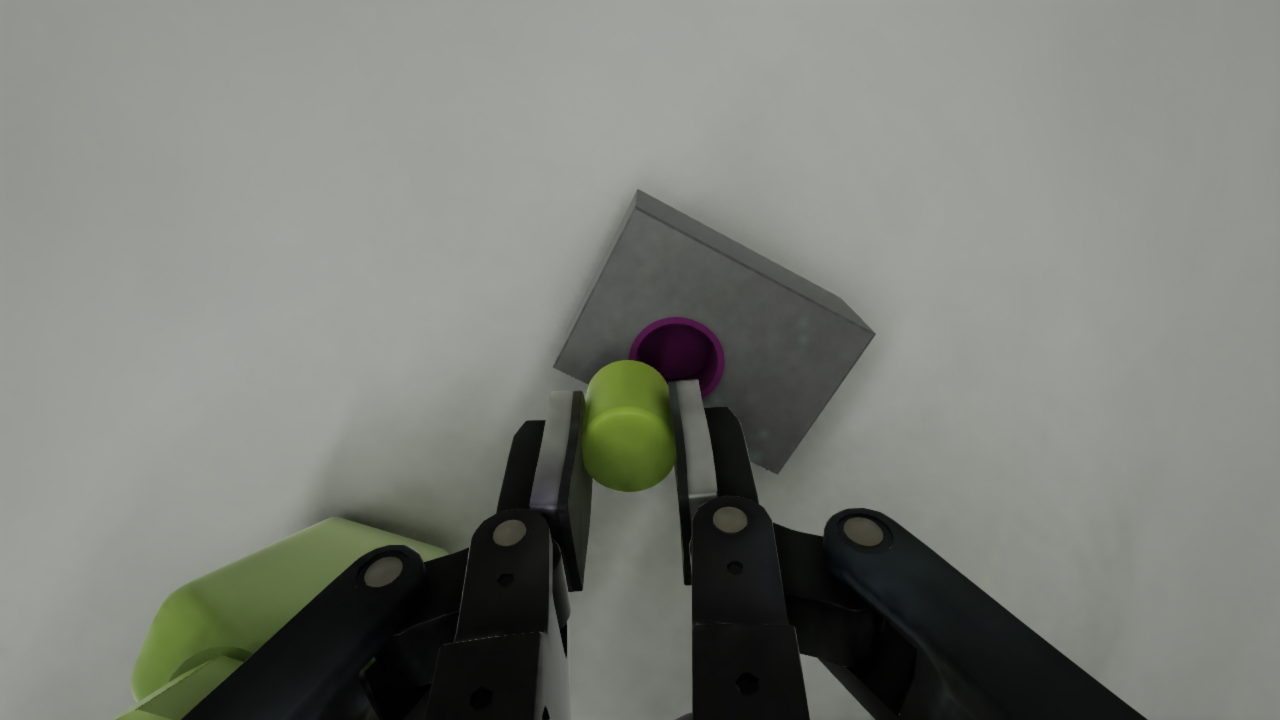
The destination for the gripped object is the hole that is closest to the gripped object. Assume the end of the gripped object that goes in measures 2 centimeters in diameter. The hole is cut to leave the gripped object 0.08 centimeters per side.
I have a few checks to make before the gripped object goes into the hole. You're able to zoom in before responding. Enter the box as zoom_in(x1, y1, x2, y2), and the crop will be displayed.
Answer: zoom_in(490, 180, 820, 510)
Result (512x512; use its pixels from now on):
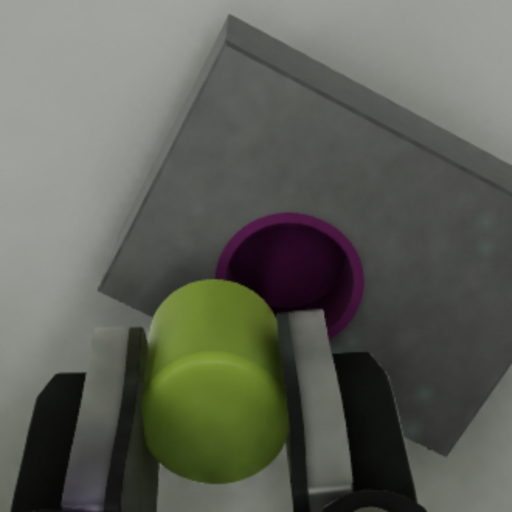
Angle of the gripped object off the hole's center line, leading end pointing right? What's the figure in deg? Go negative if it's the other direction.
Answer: 0
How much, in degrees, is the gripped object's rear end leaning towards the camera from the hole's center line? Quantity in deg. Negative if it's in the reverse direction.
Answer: -1
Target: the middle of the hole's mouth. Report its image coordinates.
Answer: (289, 283)
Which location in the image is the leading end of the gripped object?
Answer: (215, 338)
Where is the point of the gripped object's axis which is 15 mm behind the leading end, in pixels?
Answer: (212, 387)
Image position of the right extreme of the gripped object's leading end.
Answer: (281, 338)
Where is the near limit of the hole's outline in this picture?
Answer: (289, 222)
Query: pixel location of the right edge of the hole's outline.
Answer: (354, 282)
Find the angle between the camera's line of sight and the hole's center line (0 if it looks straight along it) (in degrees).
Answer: 22
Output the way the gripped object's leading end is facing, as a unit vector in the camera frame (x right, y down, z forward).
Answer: [0.01, -0.38, 0.92]
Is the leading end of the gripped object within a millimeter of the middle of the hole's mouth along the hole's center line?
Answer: No
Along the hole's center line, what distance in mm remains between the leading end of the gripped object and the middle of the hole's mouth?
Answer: 19.9 mm
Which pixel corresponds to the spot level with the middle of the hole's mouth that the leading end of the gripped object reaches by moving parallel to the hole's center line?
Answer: (218, 288)
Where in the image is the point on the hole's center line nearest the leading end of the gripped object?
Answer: (294, 333)
